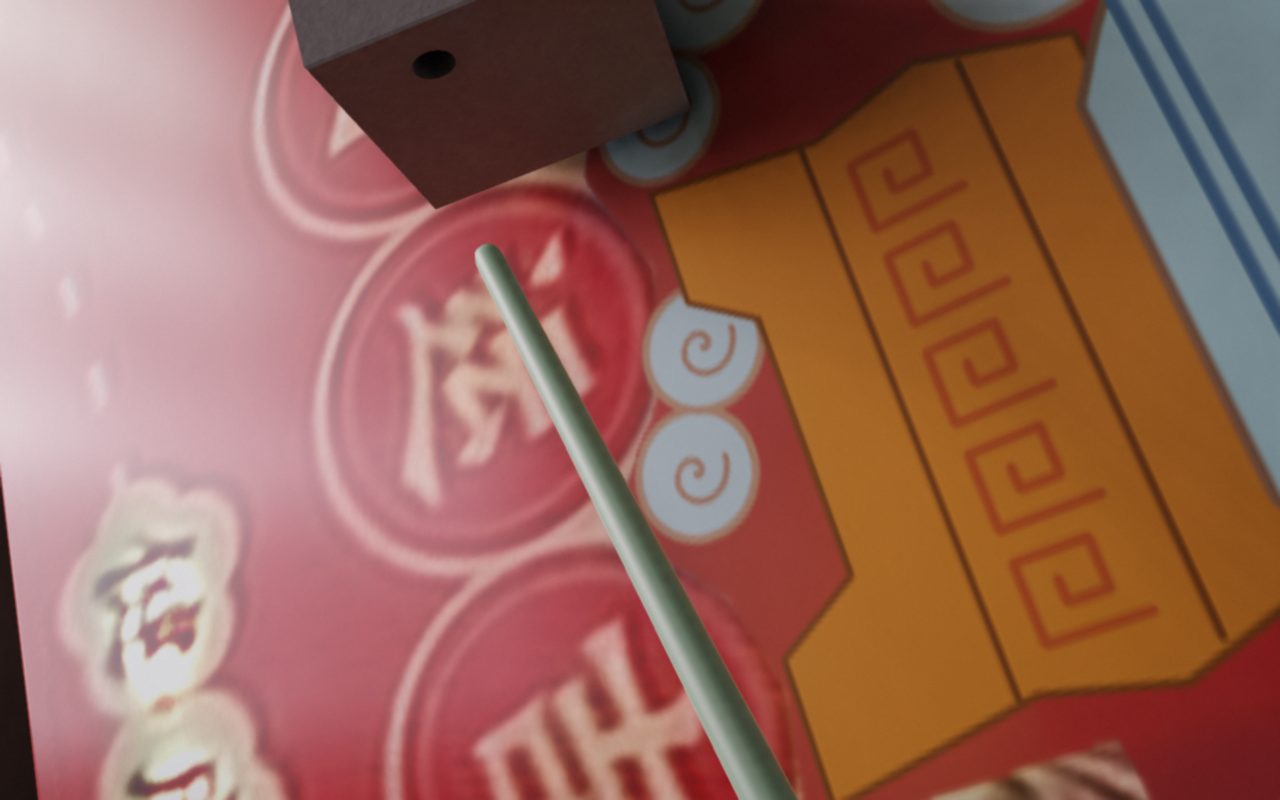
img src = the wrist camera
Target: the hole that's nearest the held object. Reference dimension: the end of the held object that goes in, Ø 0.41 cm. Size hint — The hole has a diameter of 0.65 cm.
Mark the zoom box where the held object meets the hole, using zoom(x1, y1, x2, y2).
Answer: zoom(160, 0, 770, 610)
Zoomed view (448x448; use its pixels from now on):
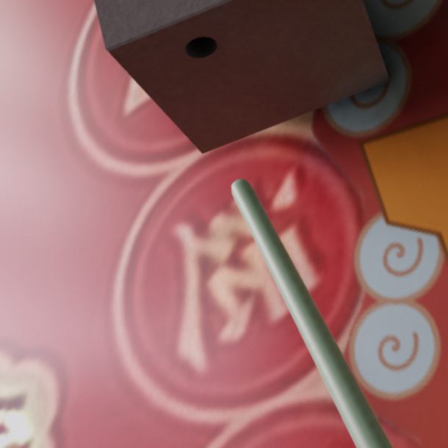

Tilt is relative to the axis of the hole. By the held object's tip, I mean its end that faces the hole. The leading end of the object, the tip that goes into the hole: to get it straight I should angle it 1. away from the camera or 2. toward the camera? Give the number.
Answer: 2

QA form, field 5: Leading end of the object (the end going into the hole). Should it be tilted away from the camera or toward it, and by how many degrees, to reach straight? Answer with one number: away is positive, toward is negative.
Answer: -16°

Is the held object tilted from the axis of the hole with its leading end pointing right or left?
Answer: Left
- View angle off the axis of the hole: 53°
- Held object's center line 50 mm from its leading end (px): [349, 398]
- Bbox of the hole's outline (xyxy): [185, 37, 217, 57]
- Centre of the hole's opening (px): [201, 47]
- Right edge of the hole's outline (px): [217, 43]
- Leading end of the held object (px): [238, 183]
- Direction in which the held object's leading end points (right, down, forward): [-0.42, -0.73, 0.54]
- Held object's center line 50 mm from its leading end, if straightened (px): [310, 441]

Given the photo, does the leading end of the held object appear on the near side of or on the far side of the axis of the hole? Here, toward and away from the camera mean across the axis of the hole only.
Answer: Near side

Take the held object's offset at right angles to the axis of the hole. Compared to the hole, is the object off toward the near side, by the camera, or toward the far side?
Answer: Toward the near side, 4 mm.
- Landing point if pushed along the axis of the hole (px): [197, 37]
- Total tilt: 18°
